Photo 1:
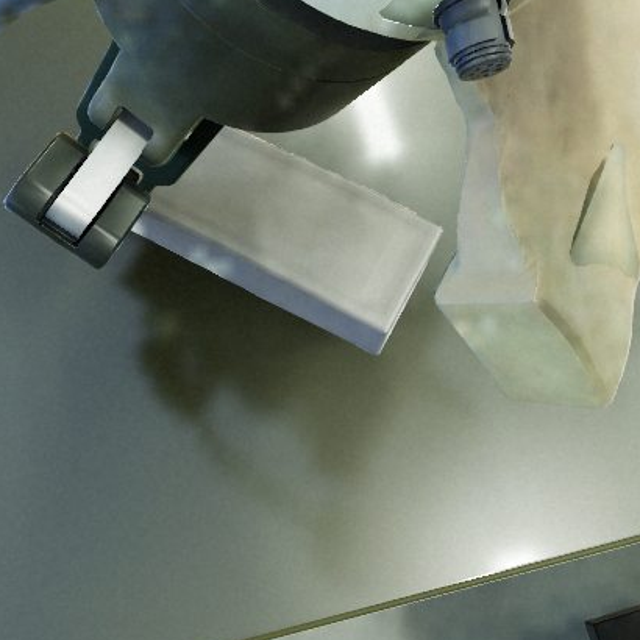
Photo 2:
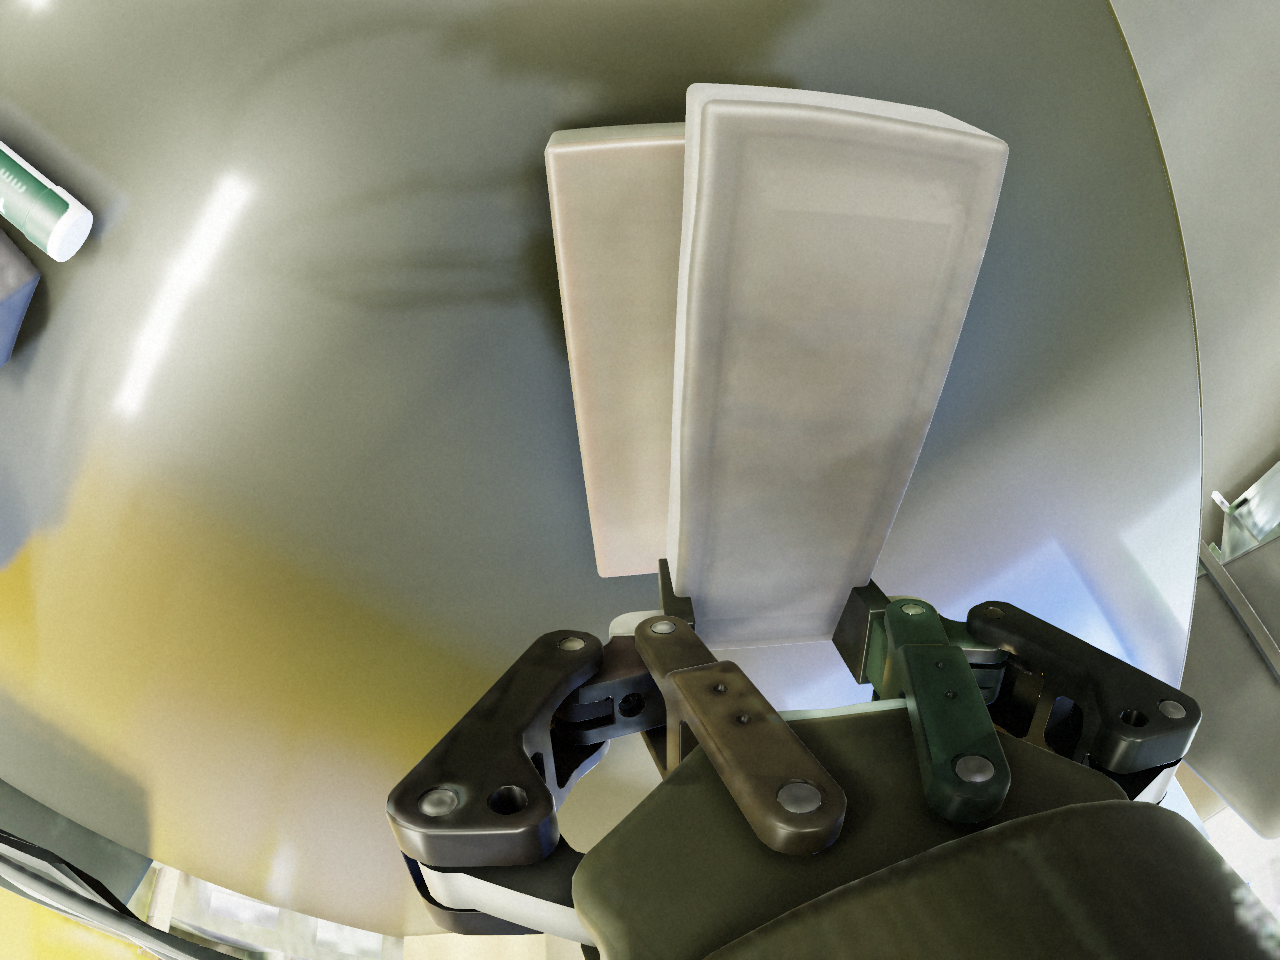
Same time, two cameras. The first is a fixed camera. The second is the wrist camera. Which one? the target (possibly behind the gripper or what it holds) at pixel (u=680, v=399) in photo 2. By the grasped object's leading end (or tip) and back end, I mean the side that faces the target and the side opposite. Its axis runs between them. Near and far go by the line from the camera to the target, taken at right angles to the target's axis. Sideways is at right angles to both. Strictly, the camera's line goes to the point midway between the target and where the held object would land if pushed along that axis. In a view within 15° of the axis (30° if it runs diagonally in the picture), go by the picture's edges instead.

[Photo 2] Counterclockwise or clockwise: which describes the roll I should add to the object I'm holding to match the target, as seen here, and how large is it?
Counterclockwise, 3°.

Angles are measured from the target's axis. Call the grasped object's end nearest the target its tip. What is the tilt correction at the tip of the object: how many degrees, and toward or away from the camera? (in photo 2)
2° away from the camera

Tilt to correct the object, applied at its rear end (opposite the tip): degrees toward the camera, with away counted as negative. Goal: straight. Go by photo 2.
2°

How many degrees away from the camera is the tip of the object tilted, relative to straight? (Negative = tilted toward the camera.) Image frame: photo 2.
-2°

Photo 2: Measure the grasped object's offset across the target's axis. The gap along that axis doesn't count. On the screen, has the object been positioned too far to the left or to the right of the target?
It has been positioned too far to the right.

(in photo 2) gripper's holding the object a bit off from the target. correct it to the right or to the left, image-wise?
to the left

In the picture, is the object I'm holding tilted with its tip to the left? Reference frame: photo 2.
No

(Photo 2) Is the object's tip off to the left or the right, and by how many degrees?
The right, 4°
